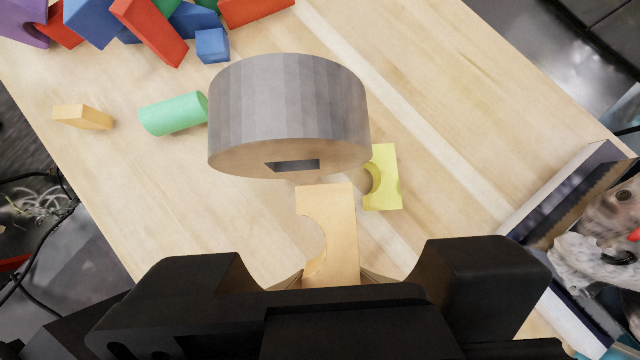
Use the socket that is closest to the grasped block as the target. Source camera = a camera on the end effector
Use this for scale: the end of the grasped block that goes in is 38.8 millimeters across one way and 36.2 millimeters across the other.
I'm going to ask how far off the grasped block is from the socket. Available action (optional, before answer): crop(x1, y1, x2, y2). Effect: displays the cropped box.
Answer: crop(240, 130, 450, 340)
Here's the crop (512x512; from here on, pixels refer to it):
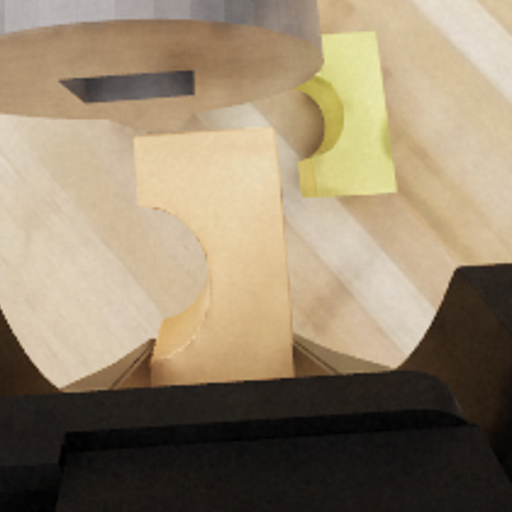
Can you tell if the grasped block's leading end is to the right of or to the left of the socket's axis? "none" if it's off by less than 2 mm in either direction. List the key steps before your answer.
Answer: Leading end at (204, 133), socket at (133, 88)
Gap along the axis ≈ 17.1 mm
Pushed straight in, it lands at (200, 78)
Its miss has a component of 67.3 px to the right
Scale that way ≈ 3.18 px/mm
Offset = 67.3 / 3.18 = 21.2 mm
Answer: Right
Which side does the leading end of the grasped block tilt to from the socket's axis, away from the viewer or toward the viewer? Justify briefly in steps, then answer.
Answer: If it were straight, the grasped block would be seen about 83° from end-on
It's seen about 87° from end-on
Its tail end leans 87 - 83 = 4° away from the viewer, so its leading end points toward the viewer
Answer: Toward
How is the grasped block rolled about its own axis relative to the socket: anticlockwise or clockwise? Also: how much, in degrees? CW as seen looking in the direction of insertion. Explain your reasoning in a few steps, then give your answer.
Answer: Across its leading end, its midline runs from (141, 137) to (268, 128)
Matched to the socket, that would run from (141, 137) to (267, 128)
So it's rolled about 1° anticlockwise
Answer: 1° anticlockwise
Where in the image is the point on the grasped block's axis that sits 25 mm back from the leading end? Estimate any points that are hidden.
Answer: (210, 216)
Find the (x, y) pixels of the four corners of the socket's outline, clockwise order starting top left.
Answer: (55, 79), (194, 69), (194, 95), (85, 103)
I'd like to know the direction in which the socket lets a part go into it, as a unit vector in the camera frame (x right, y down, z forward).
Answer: [-0.07, -0.99, 0.15]
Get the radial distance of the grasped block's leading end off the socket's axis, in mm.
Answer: 22.7
